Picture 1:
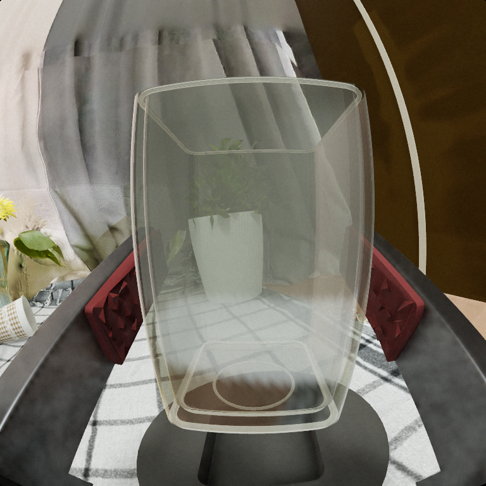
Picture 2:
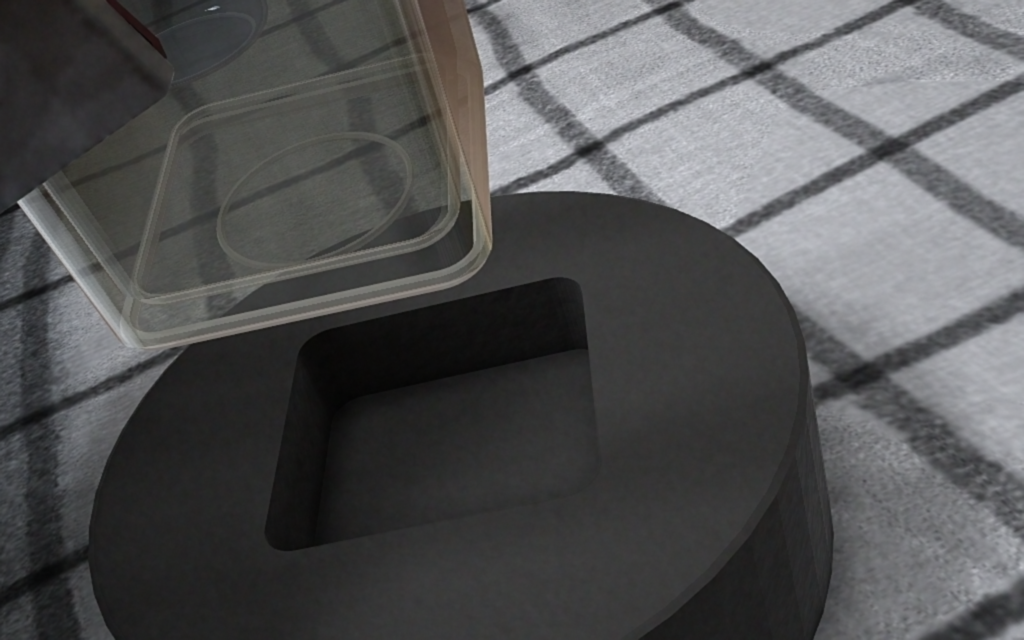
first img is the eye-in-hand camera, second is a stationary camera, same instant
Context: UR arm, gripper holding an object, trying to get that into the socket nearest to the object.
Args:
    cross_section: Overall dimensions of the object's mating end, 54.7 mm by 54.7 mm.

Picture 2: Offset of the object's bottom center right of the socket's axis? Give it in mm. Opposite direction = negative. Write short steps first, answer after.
Bottom at (316, 200), socket at (433, 402)
Gap along the axis ≈ 44.7 mm
Pushed straight in, it lands at (410, 411)
Its miss has a component of 24.7 px left
Scale that way ≈ 5.83 px/mm
Offset = 24.7 / 5.83 = 4.2 mm
So: -4.2

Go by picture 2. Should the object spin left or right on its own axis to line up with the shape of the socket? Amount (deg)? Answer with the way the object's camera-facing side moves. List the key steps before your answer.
Across its bottom, its midline runs from (149, 238) to (490, 161)
Matched to the socket, that would run from (149, 238) to (490, 161)
So it's rolled about 0°
So: 0°

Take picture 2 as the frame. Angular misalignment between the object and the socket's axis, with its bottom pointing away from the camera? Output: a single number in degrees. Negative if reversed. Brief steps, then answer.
Bottom at (316, 200)
30 mm back along its center line: (237, 28)
If it were straight, that would be at (235, 19)
The difference has a component of 8.0 px closer to the camera
At about 2.64 px/mm, that's 8.0 / 2.64 = 3.0 mm
Its top leans asin(3.0 / 30) = 6° that way, so its bottom points farther from the camera
So: 6
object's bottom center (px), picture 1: (253, 383)
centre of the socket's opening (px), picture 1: (260, 440)
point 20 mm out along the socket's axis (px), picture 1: (256, 416)
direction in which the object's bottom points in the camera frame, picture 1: [0.02, 1.00, 0.08]
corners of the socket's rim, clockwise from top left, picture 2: (301, 335), (580, 271), (603, 488), (259, 557)
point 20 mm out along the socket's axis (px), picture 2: (395, 314)
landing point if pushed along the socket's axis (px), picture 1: (262, 446)

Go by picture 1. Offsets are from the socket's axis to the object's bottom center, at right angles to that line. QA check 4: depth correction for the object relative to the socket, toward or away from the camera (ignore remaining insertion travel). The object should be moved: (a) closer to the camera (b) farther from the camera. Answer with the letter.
b
